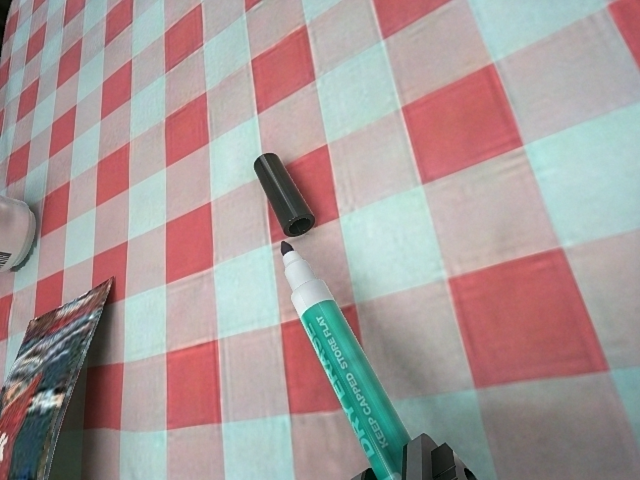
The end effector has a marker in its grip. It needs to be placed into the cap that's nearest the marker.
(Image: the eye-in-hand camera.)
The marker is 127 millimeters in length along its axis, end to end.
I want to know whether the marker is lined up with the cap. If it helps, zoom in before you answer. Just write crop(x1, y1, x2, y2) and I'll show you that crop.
crop(200, 210, 330, 340)
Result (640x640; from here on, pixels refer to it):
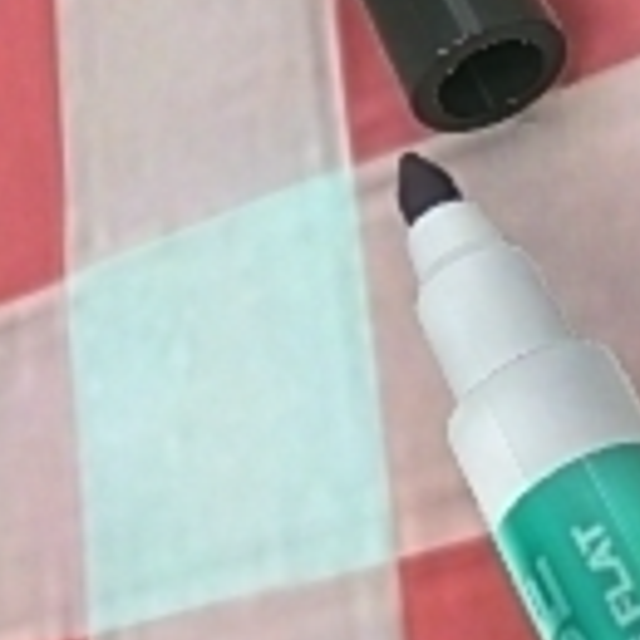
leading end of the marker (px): (406, 155)
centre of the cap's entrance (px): (491, 79)
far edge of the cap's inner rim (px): (504, 107)
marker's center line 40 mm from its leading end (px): (606, 542)
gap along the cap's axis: 0.0115 m
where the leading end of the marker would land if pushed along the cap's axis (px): (357, 56)
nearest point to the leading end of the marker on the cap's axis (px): (541, 173)
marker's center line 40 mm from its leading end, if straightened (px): (604, 558)

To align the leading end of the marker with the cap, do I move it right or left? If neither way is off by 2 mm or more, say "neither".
right

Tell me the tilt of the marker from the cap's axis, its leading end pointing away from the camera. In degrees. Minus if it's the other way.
4

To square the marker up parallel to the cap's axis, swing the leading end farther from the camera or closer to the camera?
closer

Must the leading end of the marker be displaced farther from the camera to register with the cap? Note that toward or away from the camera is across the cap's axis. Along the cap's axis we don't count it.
yes

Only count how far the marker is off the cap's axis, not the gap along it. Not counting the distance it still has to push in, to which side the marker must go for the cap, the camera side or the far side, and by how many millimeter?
To the far side, 13.6 mm.

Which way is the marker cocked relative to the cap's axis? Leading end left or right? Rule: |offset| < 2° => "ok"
ok
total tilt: 4°
